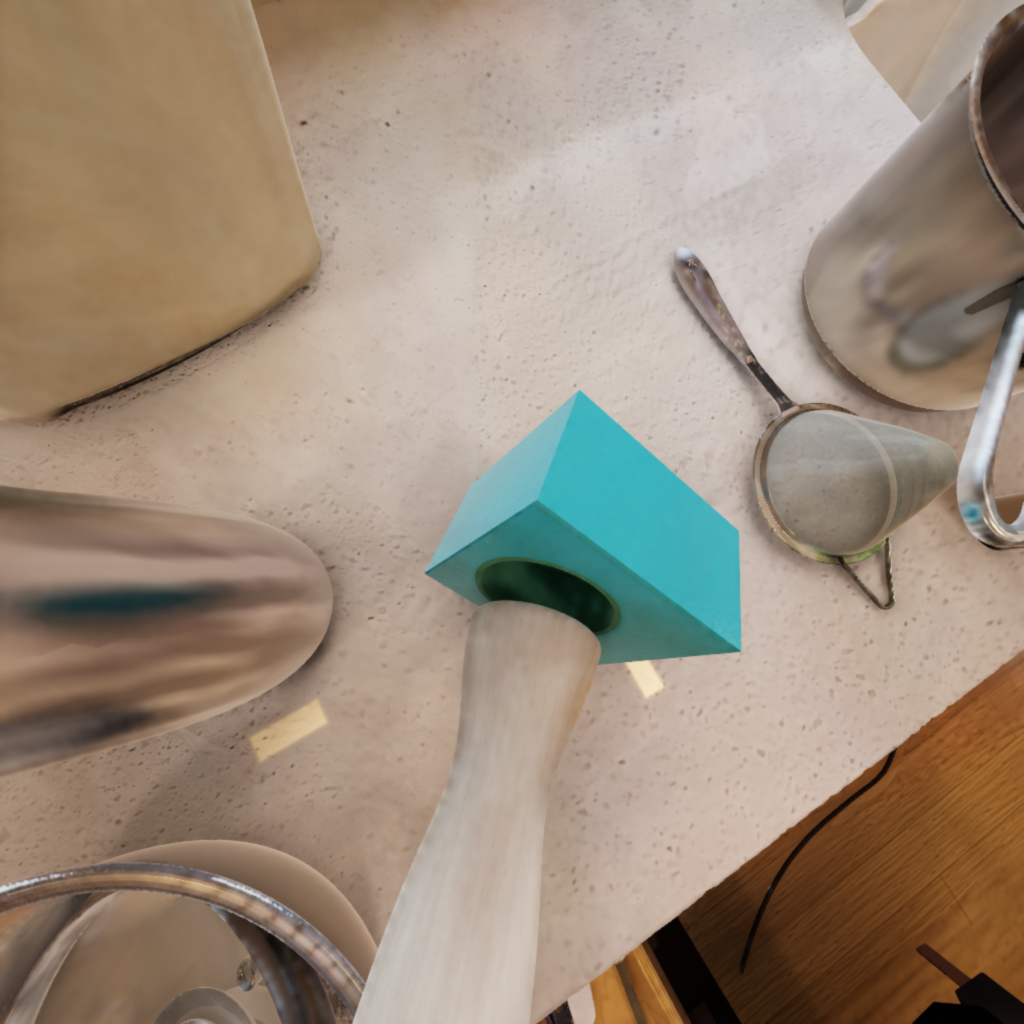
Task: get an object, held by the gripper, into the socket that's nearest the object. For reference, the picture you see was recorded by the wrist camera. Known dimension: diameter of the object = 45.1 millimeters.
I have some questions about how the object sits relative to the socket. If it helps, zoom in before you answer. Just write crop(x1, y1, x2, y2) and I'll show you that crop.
crop(290, 474, 840, 1024)
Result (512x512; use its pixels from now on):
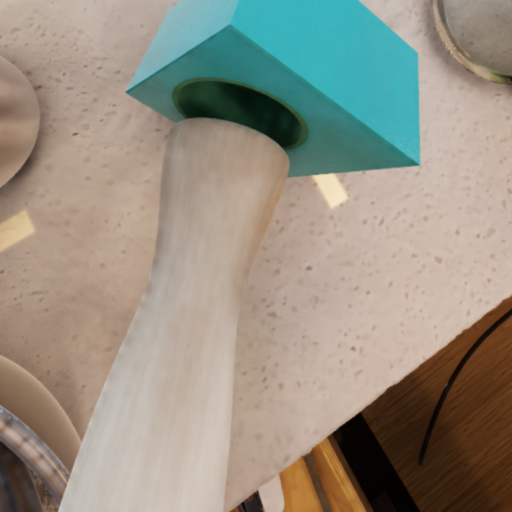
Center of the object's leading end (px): (229, 143)
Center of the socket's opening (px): (237, 117)
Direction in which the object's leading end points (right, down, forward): [0.27, -0.76, 0.59]

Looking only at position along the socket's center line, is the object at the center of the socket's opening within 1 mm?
No
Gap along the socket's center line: 6.9 mm
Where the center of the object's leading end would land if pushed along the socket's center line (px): (234, 126)

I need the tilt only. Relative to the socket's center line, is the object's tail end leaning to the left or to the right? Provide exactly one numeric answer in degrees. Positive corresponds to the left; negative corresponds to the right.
-3

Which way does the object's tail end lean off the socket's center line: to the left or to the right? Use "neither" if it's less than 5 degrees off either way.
neither

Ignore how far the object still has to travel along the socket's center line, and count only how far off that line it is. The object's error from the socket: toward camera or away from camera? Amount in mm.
Away from camera, 8.3 mm.

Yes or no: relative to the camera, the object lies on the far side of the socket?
Yes

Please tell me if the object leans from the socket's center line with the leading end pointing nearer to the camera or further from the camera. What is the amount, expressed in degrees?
0 degrees

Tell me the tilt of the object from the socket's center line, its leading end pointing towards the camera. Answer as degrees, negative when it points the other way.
0

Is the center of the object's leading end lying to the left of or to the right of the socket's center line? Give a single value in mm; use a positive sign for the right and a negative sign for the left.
0.0
